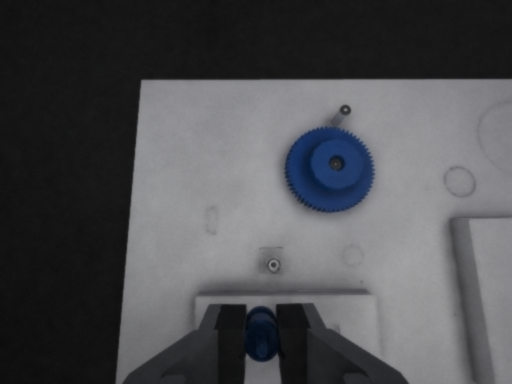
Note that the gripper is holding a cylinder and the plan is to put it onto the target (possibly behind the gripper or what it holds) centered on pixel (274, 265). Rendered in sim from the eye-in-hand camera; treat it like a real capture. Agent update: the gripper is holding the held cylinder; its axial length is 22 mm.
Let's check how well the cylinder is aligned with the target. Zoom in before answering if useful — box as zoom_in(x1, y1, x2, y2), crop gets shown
zoom_in(190, 204, 370, 384)
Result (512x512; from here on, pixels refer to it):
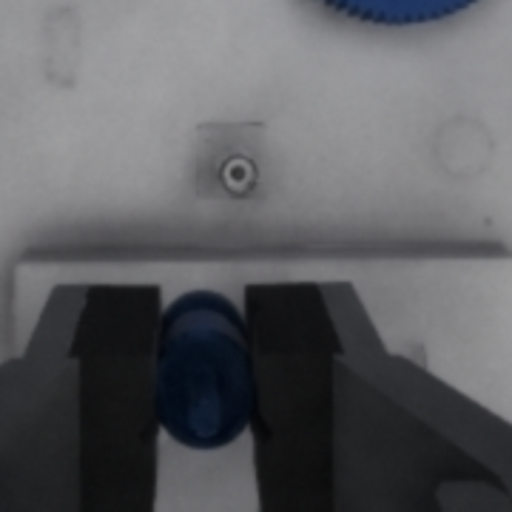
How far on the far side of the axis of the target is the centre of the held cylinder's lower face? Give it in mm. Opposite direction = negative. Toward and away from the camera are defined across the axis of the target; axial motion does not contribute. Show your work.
Leading end at (201, 341), target at (239, 174)
Gap along the axis ≈ 35.5 mm
Pushed straight on, it lands at (196, 258)
Its miss has a component of 70.8 px away from the camera
Scale that way ≈ 4.91 px/mm
Offset = 70.8 / 4.91 = 14.4 mm
So: +14.4
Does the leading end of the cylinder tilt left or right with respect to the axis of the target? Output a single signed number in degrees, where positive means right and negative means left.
0
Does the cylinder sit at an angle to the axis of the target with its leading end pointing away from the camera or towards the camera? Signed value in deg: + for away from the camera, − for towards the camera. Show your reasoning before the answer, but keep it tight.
If it were straight, the cylinder would be seen about 25° from end-on
It's seen about 19° from end-on
Its rear end leans 25 - 19 = 6° towards the camera, so its leading end points away from the camera
So: +6
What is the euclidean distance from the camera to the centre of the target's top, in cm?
13.2 cm
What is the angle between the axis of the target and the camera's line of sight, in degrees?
13°
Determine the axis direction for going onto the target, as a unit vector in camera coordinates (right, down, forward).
[-0.01, 0.15, 0.99]
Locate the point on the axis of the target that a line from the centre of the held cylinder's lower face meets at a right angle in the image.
(261, 223)
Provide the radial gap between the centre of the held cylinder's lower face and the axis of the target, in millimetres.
19.3 mm
